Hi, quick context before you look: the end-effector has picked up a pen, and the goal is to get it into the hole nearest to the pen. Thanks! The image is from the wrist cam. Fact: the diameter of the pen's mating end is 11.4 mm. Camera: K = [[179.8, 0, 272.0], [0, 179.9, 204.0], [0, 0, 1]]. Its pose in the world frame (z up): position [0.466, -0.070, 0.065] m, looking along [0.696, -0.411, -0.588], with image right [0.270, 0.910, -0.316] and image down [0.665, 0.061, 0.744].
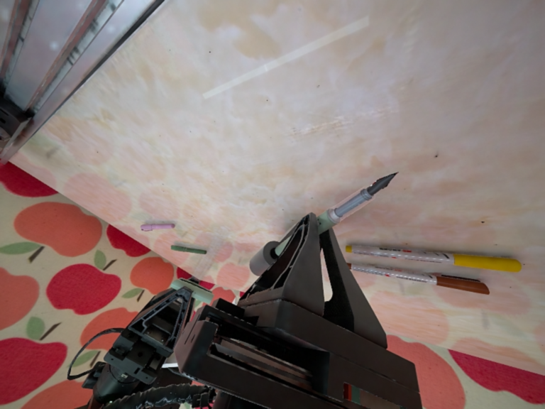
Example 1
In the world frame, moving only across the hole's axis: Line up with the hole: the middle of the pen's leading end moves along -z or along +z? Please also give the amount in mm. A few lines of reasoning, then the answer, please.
Move right ≈ -2.8 mm, along [0.59, 0.74, -0.34]
Move down in the image ≈ 1.9 mm, along [0.21, 0.26, 0.94]
z: -2.8 × -0.34 + 1.9 × 0.94 = 2.7 mm
Answer: +z, 2.7 mm
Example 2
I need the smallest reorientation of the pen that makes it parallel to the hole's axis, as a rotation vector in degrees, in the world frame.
[3, 3, 4]
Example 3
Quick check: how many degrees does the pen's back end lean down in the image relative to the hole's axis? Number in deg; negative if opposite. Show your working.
Leading end at (278, 251)
50 mm back along its center line: (307, 232)
If it were straight, that would be at (302, 234)
The difference has a component of 2.7 px up in the image
At about 1.18 px/mm, that's 2.7 / 1.18 = 2.3 mm
Its back end leans asin(2.3 / 50) = 3° that way, so its leading end points down in the image
Answer: -3
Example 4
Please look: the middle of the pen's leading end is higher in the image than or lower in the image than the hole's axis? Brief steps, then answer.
Leading end at (278, 251), hole at (275, 253)
Gap along the axis ≈ 1.7 mm
Pushed straight in, it lands at (278, 252)
Its miss has a component of 1.8 px up in the image
Scale that way ≈ 0.98 px/mm
Offset = 1.8 / 0.98 = 1.8 mm
Answer: higher
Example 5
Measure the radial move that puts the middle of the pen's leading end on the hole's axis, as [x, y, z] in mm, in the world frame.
[-1.3, -1.6, 2.7]
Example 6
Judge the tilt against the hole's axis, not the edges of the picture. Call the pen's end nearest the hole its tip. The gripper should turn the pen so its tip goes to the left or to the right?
So the tip goes to the right.
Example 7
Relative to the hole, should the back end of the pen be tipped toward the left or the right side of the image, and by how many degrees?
Toward the left side, 6 degrees
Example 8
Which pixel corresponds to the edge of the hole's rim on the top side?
(275, 247)
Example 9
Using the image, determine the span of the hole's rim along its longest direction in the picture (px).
12 px
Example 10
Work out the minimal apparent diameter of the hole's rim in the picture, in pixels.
11 px
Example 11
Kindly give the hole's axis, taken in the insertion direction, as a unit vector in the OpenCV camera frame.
[-0.35, 0.48, 0.80]
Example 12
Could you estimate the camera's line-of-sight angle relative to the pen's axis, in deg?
34°
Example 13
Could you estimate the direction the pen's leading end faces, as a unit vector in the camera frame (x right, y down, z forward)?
[-0.44, 0.50, 0.74]
